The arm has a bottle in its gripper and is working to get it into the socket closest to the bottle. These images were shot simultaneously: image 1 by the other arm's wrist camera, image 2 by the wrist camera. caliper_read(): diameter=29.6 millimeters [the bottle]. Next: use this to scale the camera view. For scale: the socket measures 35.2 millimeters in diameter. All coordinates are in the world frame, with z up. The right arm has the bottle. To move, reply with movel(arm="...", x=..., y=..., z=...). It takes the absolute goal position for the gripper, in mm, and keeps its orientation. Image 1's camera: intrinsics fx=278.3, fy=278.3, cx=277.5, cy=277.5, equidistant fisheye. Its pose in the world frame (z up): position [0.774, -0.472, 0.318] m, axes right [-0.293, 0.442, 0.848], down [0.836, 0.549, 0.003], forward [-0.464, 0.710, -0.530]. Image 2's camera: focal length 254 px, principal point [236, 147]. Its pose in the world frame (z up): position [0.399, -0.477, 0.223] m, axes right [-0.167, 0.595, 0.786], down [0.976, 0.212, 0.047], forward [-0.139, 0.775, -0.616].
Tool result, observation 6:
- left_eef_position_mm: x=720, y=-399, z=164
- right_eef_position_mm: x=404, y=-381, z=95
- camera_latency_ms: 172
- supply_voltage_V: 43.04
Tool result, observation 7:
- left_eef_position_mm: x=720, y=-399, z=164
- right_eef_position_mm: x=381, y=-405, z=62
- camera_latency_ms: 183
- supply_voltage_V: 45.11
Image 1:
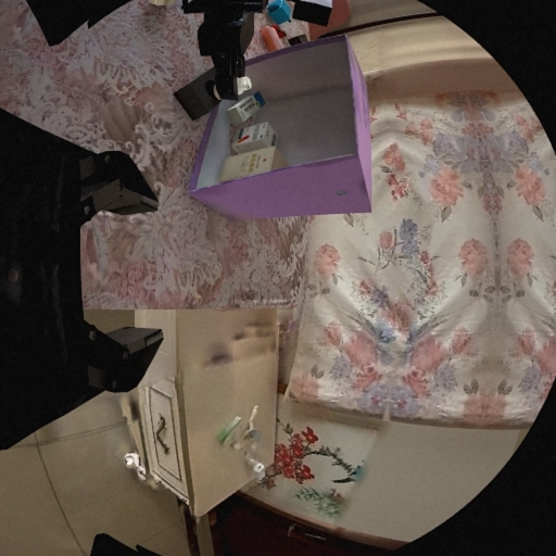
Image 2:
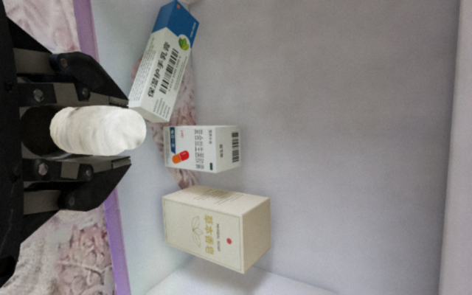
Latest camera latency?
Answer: 183 ms
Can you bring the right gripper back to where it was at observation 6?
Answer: movel(arm="right", x=404, y=-381, z=95)
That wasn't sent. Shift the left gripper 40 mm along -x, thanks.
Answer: movel(arm="left", x=680, y=-399, z=164)
